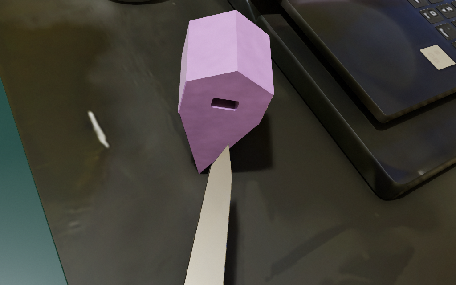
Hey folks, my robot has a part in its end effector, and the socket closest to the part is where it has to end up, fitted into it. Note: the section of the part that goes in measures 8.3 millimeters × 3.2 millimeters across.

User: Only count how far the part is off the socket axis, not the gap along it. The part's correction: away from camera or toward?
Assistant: Toward the camera.
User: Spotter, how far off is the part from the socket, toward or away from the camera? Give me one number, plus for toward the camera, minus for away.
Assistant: -4 mm
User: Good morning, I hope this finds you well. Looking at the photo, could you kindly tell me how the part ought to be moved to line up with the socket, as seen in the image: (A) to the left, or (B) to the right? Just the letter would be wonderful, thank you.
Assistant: A
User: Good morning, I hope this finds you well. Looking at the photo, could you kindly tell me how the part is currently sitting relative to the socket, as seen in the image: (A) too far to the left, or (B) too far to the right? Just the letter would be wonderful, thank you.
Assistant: B
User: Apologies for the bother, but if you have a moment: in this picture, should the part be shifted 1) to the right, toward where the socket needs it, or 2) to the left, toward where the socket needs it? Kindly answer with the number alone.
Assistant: 2
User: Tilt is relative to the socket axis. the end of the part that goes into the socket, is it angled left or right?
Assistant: right
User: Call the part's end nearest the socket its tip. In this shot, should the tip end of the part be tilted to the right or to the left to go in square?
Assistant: It should be tilted to the left.
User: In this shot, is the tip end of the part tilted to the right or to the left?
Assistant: It's tilted to the right.
